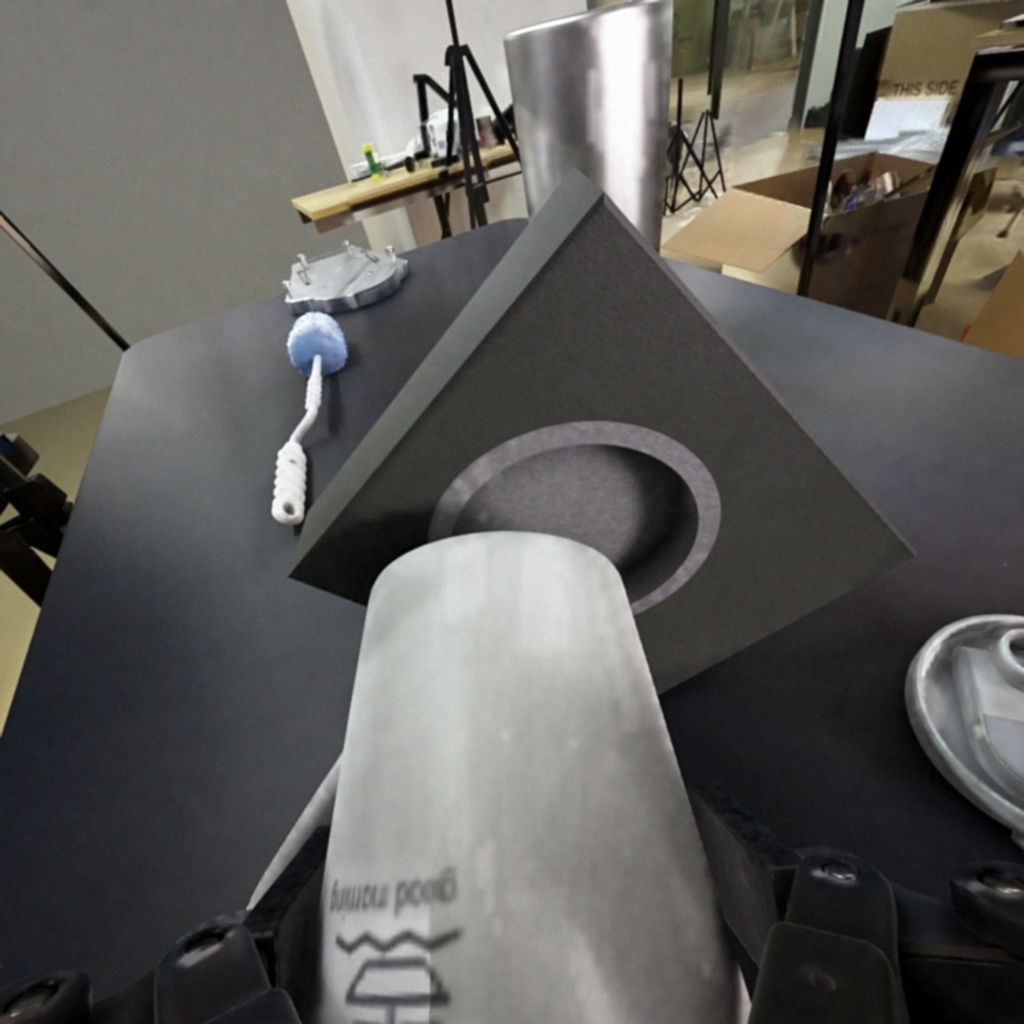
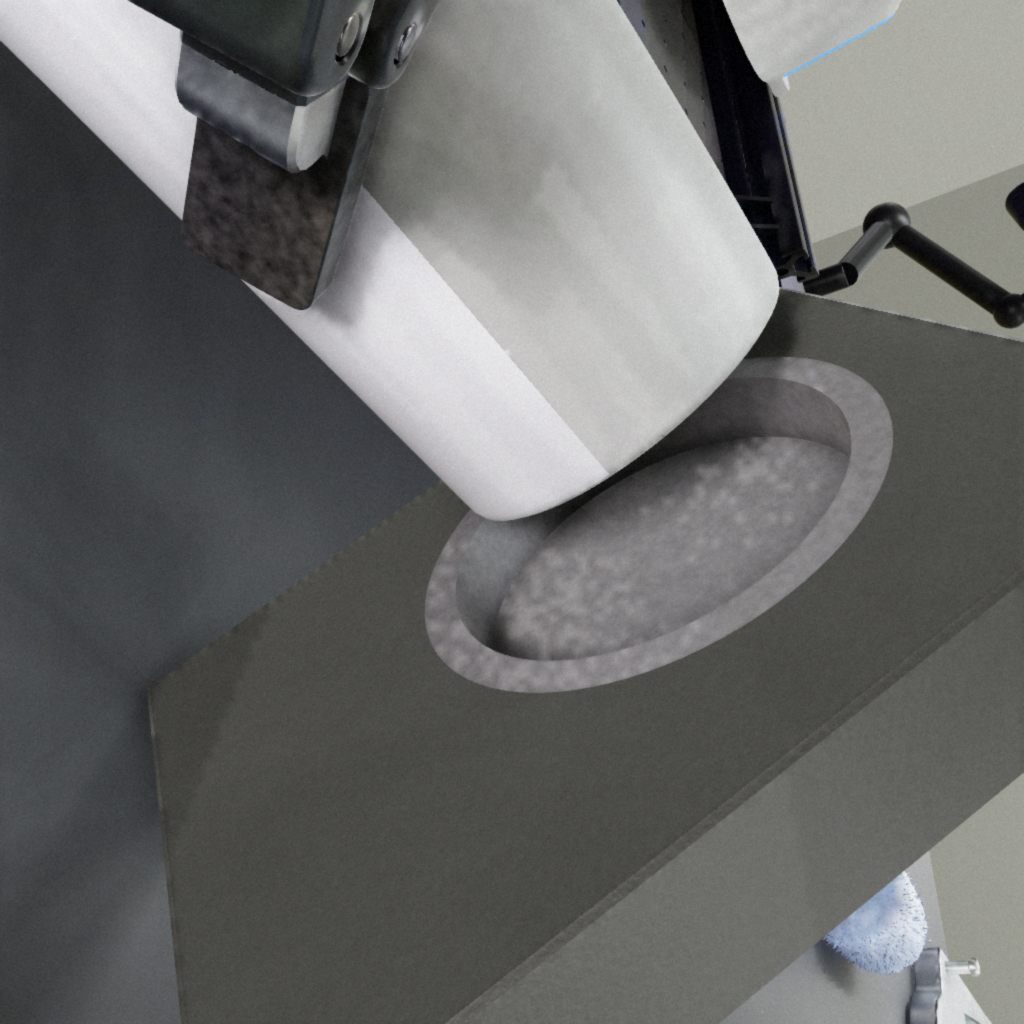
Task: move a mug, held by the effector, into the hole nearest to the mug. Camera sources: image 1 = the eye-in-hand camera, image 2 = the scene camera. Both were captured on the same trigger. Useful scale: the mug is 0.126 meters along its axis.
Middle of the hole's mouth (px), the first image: [575, 547]
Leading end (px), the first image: [498, 594]
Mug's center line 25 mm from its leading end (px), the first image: [505, 681]
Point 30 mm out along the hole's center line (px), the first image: [598, 633]
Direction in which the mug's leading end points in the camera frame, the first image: [-0.08, -0.81, 0.57]
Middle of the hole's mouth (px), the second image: [639, 504]
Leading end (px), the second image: [620, 393]
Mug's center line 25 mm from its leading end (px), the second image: [539, 292]
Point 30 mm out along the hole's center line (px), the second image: [563, 366]
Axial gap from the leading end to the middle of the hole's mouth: 9.3 mm
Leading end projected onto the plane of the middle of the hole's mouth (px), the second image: [640, 431]
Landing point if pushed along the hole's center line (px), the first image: [496, 570]
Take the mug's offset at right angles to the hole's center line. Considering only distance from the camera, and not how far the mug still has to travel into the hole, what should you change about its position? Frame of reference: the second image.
Move it closer to the camera
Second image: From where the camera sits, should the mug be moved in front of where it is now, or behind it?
in front
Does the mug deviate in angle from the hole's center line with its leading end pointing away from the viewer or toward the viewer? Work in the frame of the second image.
Toward
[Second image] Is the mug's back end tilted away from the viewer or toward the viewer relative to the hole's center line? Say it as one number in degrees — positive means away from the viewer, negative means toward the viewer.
7
